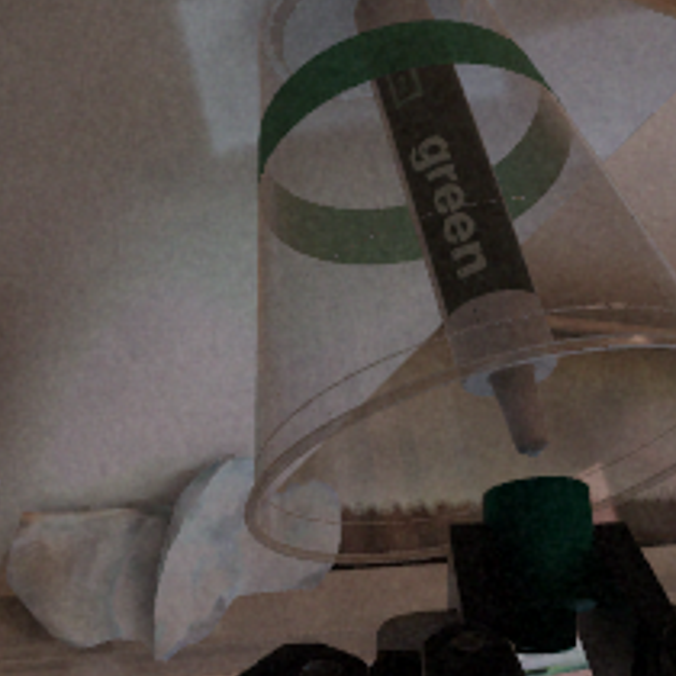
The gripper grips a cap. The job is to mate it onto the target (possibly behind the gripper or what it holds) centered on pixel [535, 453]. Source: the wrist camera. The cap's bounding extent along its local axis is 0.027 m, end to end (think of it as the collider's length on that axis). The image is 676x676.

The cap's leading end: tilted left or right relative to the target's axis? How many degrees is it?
Right, 12°
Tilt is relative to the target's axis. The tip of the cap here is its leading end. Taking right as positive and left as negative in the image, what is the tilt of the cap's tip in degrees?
12°
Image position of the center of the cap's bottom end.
[535, 490]
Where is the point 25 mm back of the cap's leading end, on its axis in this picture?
[542, 637]
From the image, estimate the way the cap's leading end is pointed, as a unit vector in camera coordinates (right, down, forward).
[-0.02, -0.95, 0.31]
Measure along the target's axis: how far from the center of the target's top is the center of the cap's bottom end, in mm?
6.2 mm
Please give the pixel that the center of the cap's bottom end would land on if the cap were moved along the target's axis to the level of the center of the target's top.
[525, 456]
